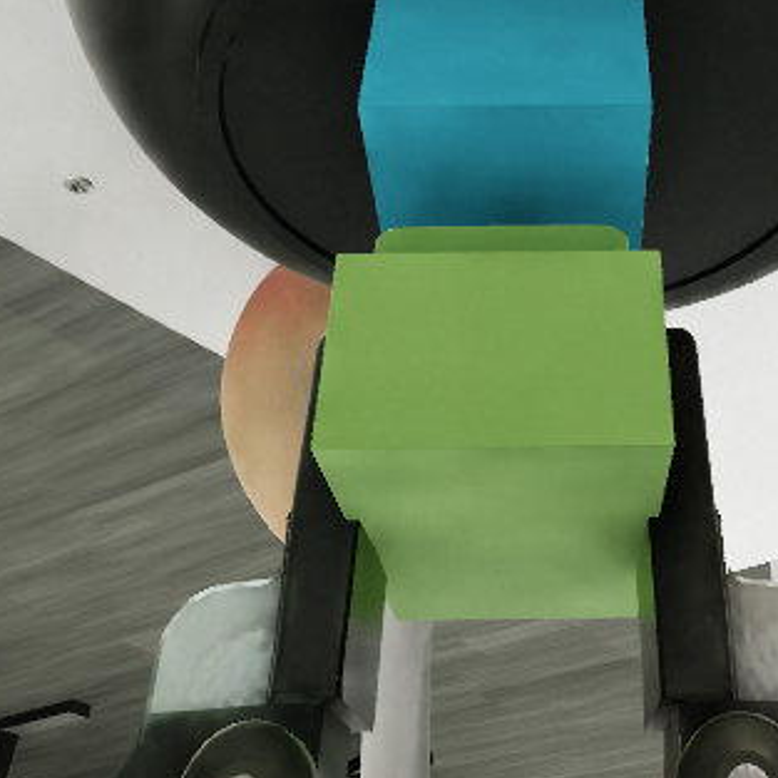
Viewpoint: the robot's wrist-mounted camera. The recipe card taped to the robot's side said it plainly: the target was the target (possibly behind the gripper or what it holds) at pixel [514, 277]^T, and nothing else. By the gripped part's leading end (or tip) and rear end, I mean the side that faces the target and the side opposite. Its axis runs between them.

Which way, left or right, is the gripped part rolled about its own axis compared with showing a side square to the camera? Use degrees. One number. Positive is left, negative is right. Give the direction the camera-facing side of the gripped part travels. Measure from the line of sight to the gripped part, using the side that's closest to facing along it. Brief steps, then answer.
Across its leading end, its midline runs from x=403, y=345 to x=618, y=343
Square to the camera, that would run from x=403, y=343 to x=618, y=345
So it's rolled about 3° left
Answer: 3

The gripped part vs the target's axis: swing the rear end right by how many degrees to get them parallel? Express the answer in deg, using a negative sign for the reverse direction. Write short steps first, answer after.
Leading end at x=511, y=344
20 mm back along its center line: x=508, y=513
If it were straight, that would be at x=506, y=505
The difference has a component of 1.9 px right
At about 9.0 px/mm, that's 1.9 / 9.0 = 0.2 mm
Its rear end leans asin(0.2 / 20) = 1° that way, so its leading end points left
Answer: -1

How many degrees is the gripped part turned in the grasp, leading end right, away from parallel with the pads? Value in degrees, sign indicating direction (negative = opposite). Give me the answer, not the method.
0

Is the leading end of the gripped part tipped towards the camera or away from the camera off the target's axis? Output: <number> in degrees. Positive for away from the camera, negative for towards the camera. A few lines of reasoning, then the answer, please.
If it were straight, the gripped part would be seen about 59° from end-on
It's seen about 66° from end-on
Its rear end leans 66 - 59 = 7° away from the camera, so its leading end points towards the camera
Answer: -7

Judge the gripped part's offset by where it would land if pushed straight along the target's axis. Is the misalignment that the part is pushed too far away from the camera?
Yes

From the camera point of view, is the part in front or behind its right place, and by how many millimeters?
Behind, 1.8 mm

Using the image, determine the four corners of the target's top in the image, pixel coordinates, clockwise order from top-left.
x=354, y=105, x=654, y=103, x=631, y=402, x=412, y=404

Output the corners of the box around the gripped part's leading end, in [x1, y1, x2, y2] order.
[372, 222, 629, 432]

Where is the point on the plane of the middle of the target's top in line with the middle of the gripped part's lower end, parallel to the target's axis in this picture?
x=513, y=285
